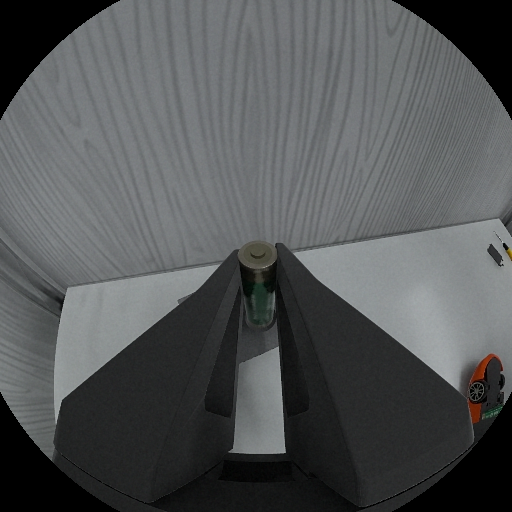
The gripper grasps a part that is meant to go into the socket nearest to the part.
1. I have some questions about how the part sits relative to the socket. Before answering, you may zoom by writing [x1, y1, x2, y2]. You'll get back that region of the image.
[180, 210, 360, 390]
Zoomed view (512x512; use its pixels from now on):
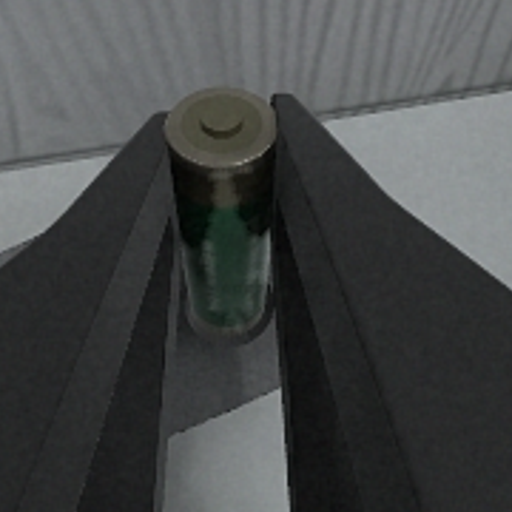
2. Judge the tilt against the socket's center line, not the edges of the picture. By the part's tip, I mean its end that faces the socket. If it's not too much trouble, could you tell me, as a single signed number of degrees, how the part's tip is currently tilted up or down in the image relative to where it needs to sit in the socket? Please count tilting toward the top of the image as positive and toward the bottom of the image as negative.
-28°
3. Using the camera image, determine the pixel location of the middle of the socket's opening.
(229, 304)
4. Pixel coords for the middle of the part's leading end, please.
(227, 304)
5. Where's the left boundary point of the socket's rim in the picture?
(185, 303)
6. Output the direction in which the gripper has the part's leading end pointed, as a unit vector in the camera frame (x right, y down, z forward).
[0.03, 0.69, 0.72]
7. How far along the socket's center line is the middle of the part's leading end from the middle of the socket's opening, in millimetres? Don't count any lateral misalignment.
Unclear from nearly end-on: roughly 0 to 9 mm. A look from the side would help.
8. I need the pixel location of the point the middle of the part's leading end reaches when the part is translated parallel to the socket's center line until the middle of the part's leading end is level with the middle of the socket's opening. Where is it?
(227, 303)
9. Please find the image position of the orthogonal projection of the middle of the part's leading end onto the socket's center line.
(229, 304)
